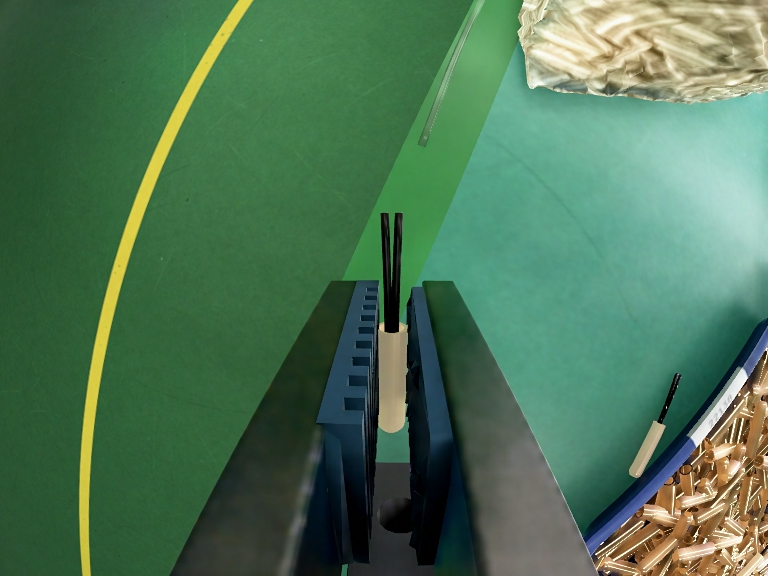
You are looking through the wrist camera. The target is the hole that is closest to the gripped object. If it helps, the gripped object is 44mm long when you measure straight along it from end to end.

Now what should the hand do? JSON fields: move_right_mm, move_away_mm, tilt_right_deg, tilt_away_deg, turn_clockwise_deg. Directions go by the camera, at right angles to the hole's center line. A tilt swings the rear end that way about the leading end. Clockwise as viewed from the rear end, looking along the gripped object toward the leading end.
{"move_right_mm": 2.8, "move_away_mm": -3.1, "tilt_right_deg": 0, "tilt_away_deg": 0, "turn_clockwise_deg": 0}
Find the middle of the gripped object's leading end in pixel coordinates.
(391, 427)
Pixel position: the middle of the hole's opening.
(400, 514)
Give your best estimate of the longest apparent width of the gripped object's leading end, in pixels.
27
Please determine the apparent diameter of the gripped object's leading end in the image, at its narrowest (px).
16
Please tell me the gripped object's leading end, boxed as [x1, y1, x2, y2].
[377, 419, 404, 435]
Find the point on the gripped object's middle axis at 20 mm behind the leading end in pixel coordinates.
(391, 342)
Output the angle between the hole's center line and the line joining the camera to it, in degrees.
38.3
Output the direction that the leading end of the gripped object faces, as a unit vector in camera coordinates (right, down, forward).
[0.00, 0.95, 0.31]
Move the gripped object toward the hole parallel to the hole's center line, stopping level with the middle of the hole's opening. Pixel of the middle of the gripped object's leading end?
(389, 505)
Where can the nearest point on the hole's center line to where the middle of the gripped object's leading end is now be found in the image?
(404, 436)
